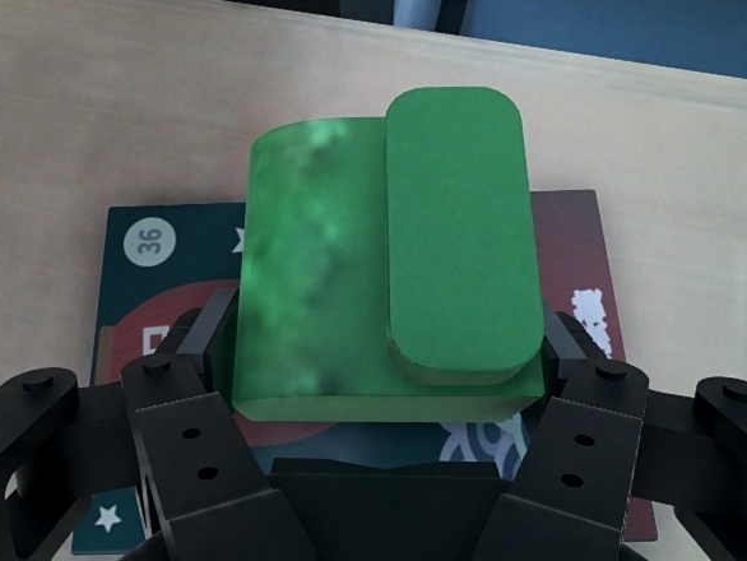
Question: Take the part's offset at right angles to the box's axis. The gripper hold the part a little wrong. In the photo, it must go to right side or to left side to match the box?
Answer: Left side

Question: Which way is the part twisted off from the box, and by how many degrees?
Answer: Clockwise, 2°

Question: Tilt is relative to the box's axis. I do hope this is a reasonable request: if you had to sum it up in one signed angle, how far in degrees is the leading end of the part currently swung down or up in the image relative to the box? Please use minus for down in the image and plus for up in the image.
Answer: -2°

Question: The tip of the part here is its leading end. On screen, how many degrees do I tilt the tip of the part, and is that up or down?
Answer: 2°, up

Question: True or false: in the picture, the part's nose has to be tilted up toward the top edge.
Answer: True

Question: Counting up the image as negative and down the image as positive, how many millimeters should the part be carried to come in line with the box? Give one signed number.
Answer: +13 mm

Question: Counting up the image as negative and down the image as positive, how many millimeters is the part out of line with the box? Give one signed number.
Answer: -13 mm

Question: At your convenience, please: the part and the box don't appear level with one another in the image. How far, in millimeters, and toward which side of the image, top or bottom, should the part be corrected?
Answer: Toward the bottom, 13 mm
